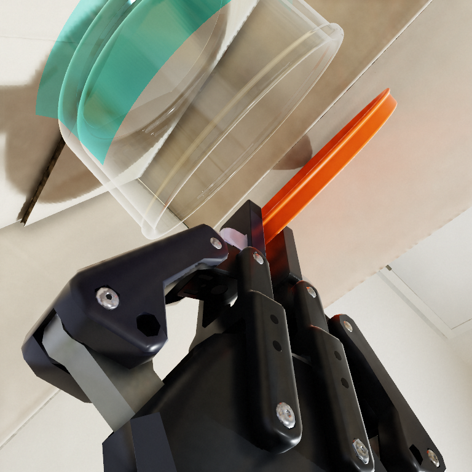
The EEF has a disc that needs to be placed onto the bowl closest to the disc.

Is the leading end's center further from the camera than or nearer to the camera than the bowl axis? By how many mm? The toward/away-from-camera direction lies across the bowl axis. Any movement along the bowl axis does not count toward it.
Hard to tell from this view: somewhere between 10 mm further and 30 mm further. I'd look again from closer, or from another side.
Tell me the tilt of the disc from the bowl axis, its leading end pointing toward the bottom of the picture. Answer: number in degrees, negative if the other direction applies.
0
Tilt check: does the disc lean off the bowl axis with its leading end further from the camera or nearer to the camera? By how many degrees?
0°
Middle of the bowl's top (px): (245, 147)
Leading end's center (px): (282, 190)
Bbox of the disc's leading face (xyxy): [191, 87, 388, 284]
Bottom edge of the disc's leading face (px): (195, 278)
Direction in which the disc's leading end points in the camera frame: [-0.71, -0.70, -0.02]
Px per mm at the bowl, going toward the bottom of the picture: 1.8
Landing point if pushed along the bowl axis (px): (244, 152)
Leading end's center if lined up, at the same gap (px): (286, 188)
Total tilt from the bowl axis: 0°
